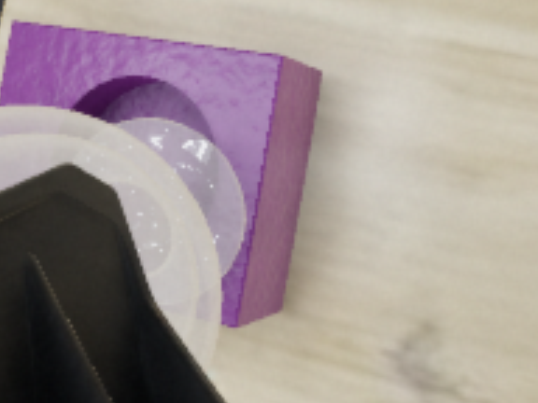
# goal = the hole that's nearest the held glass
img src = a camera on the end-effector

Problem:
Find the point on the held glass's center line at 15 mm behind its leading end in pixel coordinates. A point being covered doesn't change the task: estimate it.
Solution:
(136, 222)
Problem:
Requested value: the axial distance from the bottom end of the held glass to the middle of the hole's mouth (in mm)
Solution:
8.7 mm
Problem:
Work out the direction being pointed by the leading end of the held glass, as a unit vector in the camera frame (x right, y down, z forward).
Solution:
[0.30, -0.05, 0.95]
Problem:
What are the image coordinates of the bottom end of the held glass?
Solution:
(153, 211)
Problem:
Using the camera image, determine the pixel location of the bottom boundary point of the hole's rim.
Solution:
(130, 263)
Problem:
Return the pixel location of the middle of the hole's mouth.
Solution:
(130, 169)
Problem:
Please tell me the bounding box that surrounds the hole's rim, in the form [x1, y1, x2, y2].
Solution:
[51, 75, 217, 263]
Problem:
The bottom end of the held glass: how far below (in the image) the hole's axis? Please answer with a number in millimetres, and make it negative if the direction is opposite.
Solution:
13.1
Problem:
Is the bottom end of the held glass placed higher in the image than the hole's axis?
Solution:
no
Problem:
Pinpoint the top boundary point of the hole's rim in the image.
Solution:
(131, 75)
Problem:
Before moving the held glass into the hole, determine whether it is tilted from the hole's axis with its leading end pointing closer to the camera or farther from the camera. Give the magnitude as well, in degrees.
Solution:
farther, 7 deg
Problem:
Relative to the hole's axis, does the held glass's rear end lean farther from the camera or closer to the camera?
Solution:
closer
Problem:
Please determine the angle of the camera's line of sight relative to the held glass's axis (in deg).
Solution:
23 deg
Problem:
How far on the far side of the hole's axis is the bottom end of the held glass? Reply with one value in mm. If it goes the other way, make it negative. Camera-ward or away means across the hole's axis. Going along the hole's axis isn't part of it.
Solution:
-12.5
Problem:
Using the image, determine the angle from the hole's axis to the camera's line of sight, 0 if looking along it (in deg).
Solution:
28 deg
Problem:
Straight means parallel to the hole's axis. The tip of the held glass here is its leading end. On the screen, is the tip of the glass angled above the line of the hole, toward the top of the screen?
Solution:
Yes
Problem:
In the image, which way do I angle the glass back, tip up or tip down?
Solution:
Tip down
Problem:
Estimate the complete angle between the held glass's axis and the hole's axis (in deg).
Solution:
14 deg
